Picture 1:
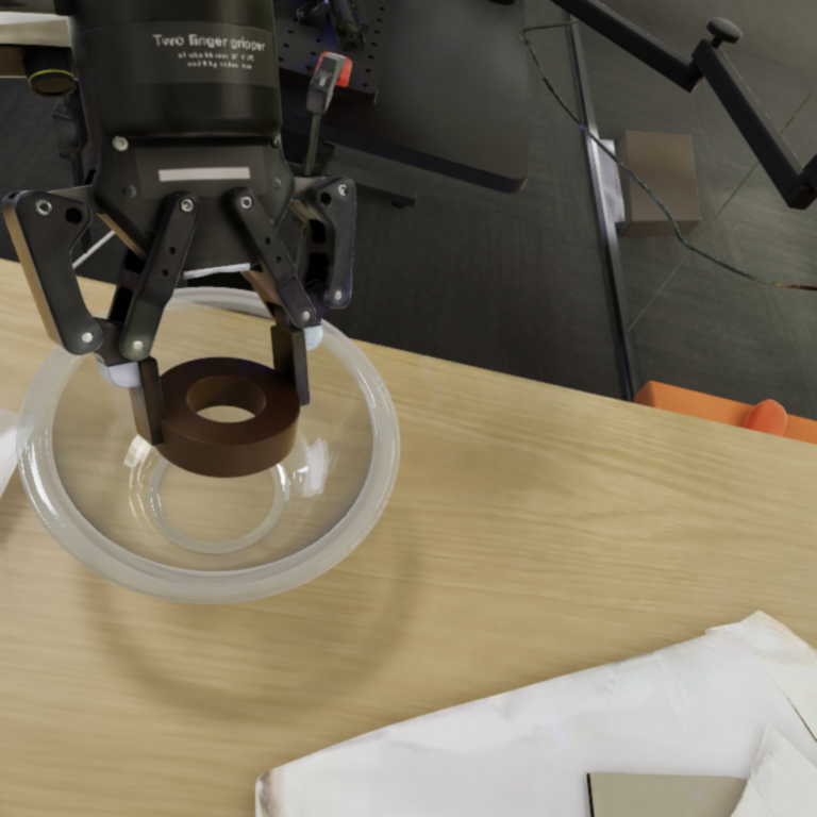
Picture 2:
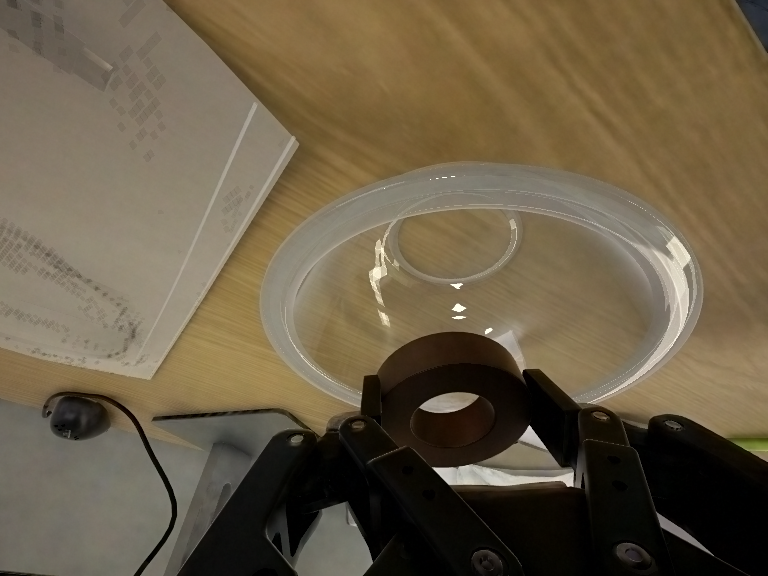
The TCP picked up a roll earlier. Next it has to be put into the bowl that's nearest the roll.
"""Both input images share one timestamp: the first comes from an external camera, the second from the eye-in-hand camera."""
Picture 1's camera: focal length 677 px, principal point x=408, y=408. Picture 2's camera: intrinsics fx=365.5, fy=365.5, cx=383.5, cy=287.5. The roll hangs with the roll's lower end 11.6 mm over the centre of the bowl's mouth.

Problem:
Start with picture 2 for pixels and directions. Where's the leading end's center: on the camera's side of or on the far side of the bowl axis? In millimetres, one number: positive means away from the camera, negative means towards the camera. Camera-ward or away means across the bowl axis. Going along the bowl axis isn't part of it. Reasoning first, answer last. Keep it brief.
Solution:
Picture 2: leading end at x=445, y=386, bowl at x=459, y=351
Picture 1: leading end at x=225, y=429, bowl at x=223, y=419
Let g be the gap along the axis, d the offset away from picture 2's camera, and s the offset to the right in picture 2
s ≈ -6.7 mm
In picture 2 it looks 15.6 mm out along the axis: 0.85 g + 0.52 d + 0.01 s = 15.6
In picture 1 it looks -4.6 mm out along the axis: 0.54 g - 0.68 d + 0.49 s = -4.6
Solving: g = 11.6 mm, d = 11.2 mm
=> 11.2
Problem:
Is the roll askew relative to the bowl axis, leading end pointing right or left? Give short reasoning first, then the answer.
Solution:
Leading end at x=445, y=386
10 mm back along its center line: x=449, y=404
If it were straight, that would be at x=445, y=408
The difference has a component of 3.7 px right
At about 2.34 px/mm, that's 3.7 / 2.34 = 1.6 mm
Its back end leans asin(1.6 / 10) = 9° that way, so its leading end points left
=> left
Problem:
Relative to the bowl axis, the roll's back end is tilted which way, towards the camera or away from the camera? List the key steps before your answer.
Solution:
If it were straight, the roll would be seen about 64° from end-on
It's seen about 49° from end-on
Its back end leans 64 - 49 = 15° towards the camera, so its leading end points away from the camera
=> towards
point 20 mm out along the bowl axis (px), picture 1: x=225, y=396
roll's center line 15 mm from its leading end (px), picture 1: x=226, y=404
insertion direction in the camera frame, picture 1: [-0.26, 0.56, 0.79]
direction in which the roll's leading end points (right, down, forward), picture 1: [-0.20, 0.79, 0.59]
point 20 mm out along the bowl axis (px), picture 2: x=461, y=393
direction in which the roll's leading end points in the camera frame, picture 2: [-0.03, -0.54, 0.84]
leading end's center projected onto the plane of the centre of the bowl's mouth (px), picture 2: x=444, y=364
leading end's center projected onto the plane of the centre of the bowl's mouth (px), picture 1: x=224, y=442
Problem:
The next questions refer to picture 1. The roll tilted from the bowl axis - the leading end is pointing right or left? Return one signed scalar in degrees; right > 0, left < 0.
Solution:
1
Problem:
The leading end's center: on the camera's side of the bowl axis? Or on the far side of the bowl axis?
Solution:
camera's side
